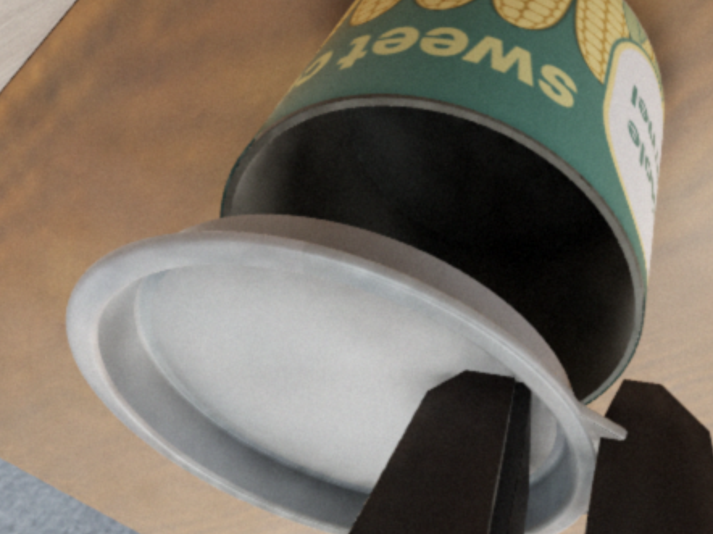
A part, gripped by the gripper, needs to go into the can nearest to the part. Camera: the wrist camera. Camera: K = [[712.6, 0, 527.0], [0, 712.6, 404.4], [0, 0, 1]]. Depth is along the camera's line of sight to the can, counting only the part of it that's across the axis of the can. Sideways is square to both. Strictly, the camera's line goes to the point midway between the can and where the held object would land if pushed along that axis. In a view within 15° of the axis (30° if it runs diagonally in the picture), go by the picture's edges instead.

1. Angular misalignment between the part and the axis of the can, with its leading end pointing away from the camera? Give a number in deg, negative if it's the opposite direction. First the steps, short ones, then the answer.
If it were straight, the part would be seen about 55° from end-on
It's seen about 59° from end-on
Its rear end leans 59 - 55 = 4° away from the camera, so its leading end points toward the camera
So: -4
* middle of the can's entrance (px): [431, 298]
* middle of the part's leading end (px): [361, 387]
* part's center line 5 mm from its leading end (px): [349, 418]
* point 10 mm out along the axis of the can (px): [414, 345]
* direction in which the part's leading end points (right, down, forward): [0.19, -0.81, 0.56]
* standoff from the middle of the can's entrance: 20.2 mm
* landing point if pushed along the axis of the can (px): [402, 287]
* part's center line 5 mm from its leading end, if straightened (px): [349, 417]
